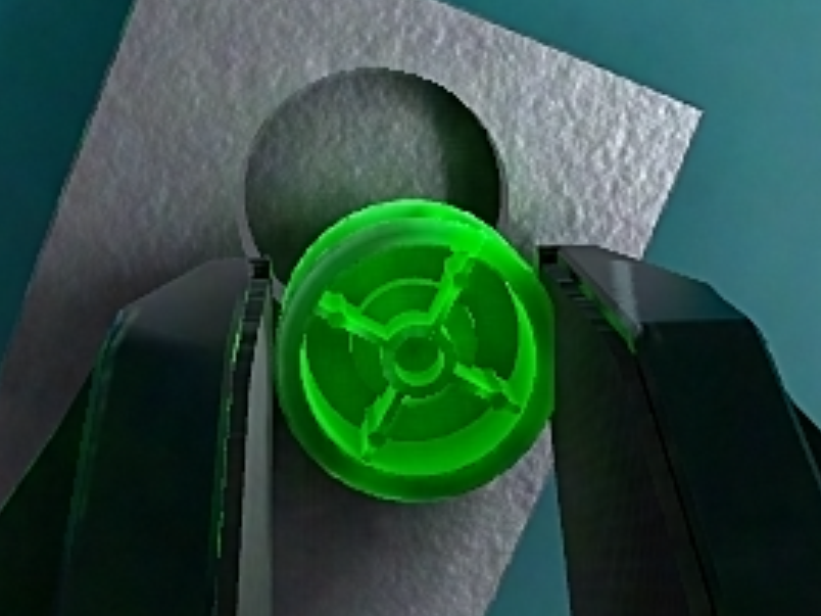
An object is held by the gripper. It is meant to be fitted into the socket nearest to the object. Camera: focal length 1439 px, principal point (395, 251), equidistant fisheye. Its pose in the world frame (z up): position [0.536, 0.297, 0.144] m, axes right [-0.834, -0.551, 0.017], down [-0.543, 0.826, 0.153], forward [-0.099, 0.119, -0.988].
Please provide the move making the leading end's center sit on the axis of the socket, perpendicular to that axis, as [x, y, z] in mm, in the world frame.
[7.6, -6.2, 0.0]
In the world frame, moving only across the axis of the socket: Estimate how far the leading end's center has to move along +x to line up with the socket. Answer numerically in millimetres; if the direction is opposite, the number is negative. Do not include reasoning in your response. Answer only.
8
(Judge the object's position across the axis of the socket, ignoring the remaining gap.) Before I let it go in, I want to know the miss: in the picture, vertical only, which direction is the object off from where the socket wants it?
Down
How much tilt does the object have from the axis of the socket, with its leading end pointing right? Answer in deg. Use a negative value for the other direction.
-1
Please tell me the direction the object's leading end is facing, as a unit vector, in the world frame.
[0.01, 0.03, -1.00]
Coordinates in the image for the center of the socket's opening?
(372, 205)
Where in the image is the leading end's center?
(410, 329)
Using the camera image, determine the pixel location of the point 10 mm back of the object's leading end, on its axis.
(417, 356)
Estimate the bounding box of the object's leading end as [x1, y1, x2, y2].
[280, 200, 539, 454]
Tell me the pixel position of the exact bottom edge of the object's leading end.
(410, 455)
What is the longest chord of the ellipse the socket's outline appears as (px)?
274
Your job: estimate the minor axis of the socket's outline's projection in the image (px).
269
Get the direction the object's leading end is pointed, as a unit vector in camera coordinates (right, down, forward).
[-0.04, -0.14, 0.99]
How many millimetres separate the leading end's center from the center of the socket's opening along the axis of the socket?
Hard to tell when looking along the axis: about 0 to 6 mm. A side view would settle it.
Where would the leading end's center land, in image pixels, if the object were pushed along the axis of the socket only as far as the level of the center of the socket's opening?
(409, 321)
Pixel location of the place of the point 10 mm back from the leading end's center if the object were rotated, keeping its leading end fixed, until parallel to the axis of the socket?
(414, 358)
